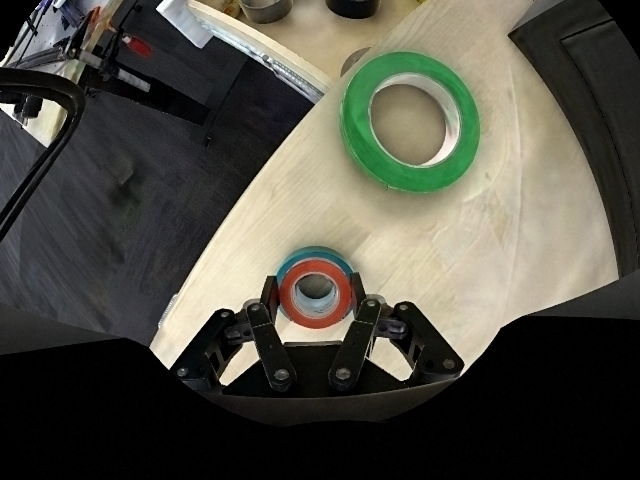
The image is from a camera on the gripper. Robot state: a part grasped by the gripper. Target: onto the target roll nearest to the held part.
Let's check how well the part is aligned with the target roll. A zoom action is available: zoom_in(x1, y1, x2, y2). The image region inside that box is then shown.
zoom_in(220, 180, 400, 360)
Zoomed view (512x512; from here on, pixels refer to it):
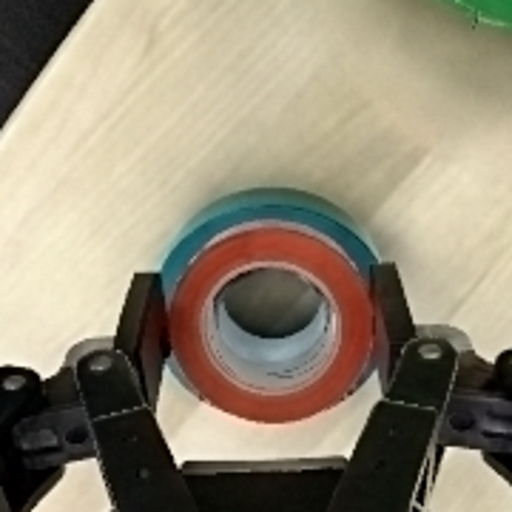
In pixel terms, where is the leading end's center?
(271, 310)
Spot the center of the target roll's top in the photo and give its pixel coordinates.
(271, 322)
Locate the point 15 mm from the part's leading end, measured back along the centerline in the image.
(270, 324)
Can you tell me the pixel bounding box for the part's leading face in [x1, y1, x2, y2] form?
[178, 219, 365, 398]
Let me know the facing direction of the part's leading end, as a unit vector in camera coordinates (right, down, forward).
[0.00, -0.04, 1.00]
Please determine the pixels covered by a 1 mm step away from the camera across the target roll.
3.0
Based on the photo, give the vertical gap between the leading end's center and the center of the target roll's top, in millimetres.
9 mm
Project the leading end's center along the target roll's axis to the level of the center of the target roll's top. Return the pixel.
(272, 297)
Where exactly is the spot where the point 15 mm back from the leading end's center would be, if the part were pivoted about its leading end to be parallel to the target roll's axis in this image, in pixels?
(271, 335)
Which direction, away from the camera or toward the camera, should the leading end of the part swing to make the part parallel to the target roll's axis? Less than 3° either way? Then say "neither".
toward
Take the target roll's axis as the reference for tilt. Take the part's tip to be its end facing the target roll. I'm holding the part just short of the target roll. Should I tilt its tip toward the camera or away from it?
Toward the camera.
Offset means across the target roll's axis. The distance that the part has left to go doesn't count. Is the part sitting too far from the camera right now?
No
